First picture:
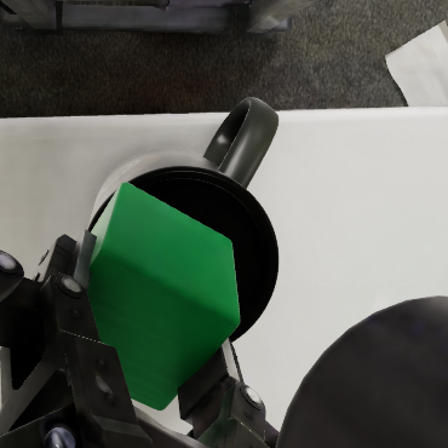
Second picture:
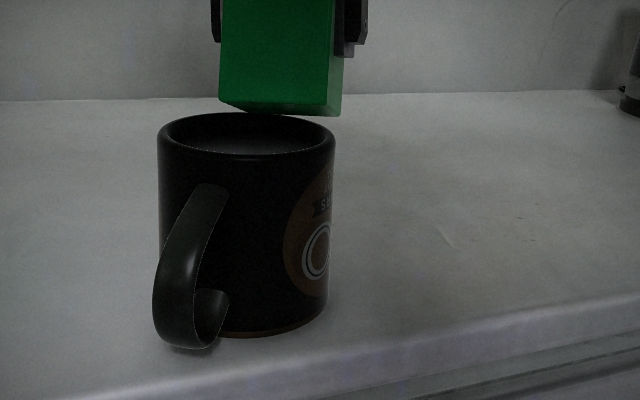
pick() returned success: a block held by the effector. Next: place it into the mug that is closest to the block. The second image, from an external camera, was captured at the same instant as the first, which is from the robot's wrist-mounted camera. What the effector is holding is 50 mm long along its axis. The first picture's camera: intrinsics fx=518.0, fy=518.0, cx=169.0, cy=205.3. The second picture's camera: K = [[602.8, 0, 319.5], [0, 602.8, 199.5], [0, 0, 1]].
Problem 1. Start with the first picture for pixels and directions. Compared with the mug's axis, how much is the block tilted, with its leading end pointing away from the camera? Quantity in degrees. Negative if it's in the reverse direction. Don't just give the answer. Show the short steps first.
Leading end at (148, 255)
50 mm back along its center line: (134, 341)
If it were straight, that would be at (152, 299)
The difference has a component of 40.3 px farther from the camera
At about 2.99 px/mm, that's 40.3 / 2.99 = 13.5 mm
Its tail end leans asin(13.5 / 50) = 16° that way, so its leading end points closer to the camera
Final answer: -16
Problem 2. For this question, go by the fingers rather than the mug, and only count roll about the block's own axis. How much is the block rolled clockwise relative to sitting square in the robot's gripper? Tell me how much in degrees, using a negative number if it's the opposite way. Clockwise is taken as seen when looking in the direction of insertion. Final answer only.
-6
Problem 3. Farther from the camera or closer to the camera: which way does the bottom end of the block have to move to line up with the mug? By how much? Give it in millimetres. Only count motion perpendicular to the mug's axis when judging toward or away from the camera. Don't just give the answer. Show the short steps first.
The first picture: leading end at (148, 255), mug at (181, 267)
The second picture: leading end at (283, 109), mug at (247, 130)
Let g be the gap along the axis, d the offset away from the first picture's camera, and s the offset to the right in the first picture
s ≈ -12.8 mm
In the first picture it looks -8.7 mm out along the axis: 0.31 g + 0.95 d + 0.09 s = -8.7
In the second picture it looks 10.5 mm out along the axis: 0.97 g + 0.23 d - 0.11 s = 10.5
Solving: g = 12.2 mm, d = -11.9 mm
Final answer: 11.9 mm farther
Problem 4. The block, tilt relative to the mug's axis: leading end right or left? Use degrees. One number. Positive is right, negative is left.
10
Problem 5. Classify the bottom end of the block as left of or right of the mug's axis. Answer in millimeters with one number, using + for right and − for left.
-12.8
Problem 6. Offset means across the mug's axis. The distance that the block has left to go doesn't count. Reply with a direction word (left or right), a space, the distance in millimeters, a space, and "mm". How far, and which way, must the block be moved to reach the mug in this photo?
right 12.8 mm
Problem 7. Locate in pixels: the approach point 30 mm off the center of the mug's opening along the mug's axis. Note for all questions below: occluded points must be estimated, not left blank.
(189, 291)
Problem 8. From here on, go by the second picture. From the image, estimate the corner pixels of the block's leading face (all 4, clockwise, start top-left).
(216, 100), (325, 105), (341, 117), (248, 113)
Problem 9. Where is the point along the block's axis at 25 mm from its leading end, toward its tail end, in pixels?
(286, 57)
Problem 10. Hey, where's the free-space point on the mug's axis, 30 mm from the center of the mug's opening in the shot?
(248, 69)
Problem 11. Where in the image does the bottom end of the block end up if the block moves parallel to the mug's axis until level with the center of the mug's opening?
(282, 134)
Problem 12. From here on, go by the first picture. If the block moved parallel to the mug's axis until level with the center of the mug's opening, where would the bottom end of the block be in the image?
(147, 247)
